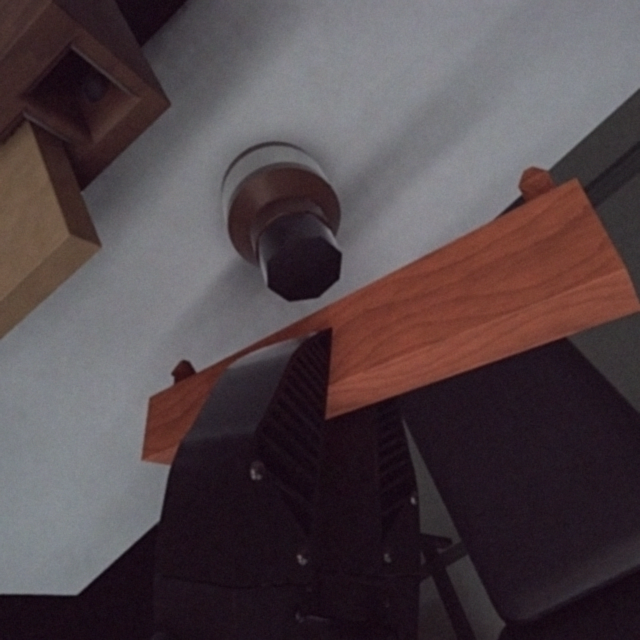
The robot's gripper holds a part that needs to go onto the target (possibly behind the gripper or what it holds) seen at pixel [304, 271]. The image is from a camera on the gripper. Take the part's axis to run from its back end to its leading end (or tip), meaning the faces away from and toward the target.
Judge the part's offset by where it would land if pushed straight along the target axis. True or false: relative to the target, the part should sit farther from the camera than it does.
True
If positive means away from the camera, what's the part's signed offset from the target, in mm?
-9.9 mm
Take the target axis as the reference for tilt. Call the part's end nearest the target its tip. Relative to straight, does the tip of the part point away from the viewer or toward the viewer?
toward
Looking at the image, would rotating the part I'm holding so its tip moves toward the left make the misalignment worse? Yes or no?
No
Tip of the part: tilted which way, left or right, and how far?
14° to the right
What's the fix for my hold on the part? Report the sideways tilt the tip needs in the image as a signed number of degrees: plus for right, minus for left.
-14°
